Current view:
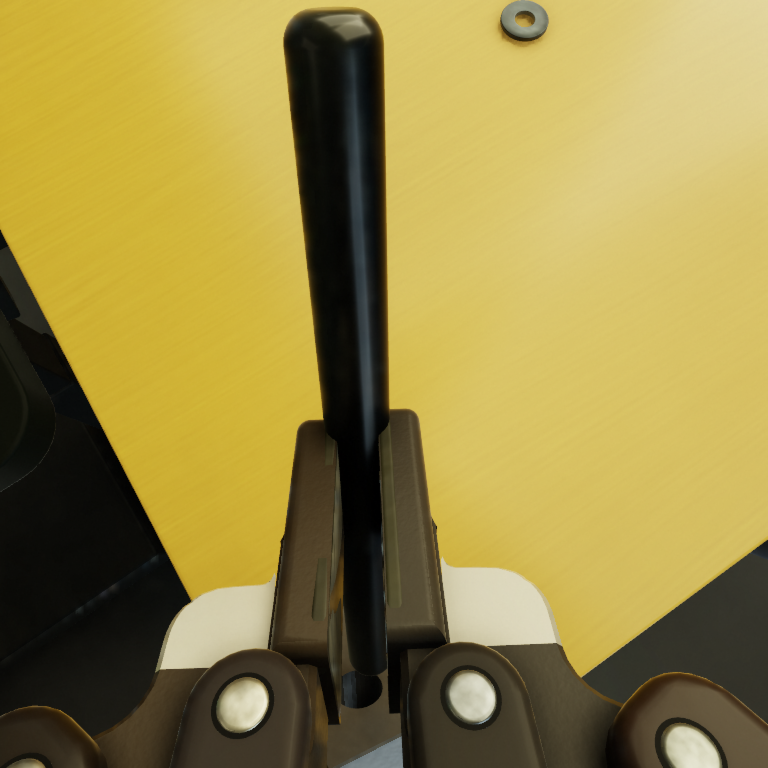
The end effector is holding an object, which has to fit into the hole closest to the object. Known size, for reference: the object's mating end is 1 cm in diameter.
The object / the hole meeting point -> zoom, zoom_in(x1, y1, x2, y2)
zoom_in(250, 510, 500, 760)
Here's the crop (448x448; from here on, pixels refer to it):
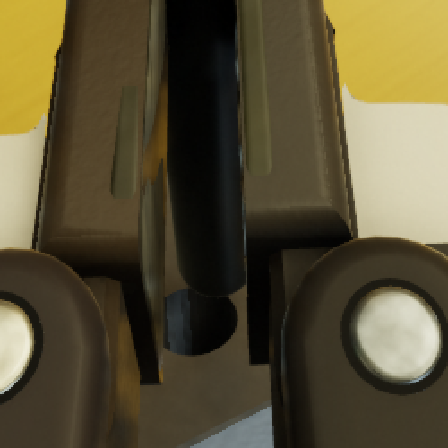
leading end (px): [217, 266]
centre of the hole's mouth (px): [194, 319]
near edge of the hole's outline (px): [196, 355]
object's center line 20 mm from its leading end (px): [212, 178]
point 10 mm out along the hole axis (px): [190, 254]
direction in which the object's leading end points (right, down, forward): [0.02, 0.80, 0.60]
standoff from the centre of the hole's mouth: 6.3 mm
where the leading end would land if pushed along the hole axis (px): [219, 307]
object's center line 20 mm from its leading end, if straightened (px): [210, 131]

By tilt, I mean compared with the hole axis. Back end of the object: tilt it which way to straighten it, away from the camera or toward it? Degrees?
Away from the camera, 20°

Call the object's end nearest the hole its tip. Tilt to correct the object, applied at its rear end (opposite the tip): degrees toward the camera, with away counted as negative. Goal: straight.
-20°

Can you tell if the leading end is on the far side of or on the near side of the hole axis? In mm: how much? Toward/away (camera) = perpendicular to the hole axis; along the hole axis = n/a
1.6 mm to the far side

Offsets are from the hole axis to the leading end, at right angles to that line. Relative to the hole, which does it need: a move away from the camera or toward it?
toward
